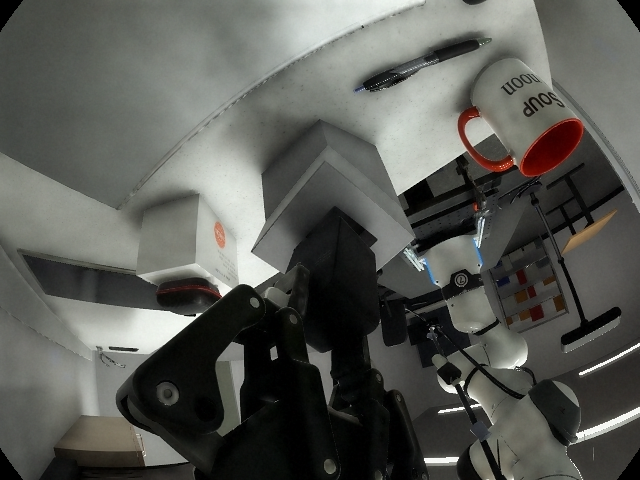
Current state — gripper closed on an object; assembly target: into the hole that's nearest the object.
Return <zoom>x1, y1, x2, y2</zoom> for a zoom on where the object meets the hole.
<zoom>260, 170, 450, 360</zoom>
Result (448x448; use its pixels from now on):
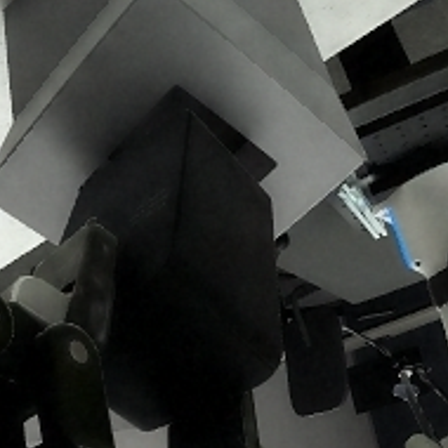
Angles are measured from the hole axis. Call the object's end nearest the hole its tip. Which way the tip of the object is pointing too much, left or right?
It points too much to the right.
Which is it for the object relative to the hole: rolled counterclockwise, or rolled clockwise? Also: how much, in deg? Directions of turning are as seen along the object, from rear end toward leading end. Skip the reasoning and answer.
Clockwise, 9°
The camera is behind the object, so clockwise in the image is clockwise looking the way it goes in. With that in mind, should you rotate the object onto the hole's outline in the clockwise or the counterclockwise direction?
Rotate it in the counterclockwise direction.
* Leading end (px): (175, 185)
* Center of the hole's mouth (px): (176, 177)
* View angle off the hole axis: 33°
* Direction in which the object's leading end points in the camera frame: [0.12, -0.52, 0.84]
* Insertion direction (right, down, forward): [0.06, -0.52, 0.85]
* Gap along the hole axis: 4.6 mm
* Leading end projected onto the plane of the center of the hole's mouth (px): (175, 178)
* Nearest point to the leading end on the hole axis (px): (176, 185)
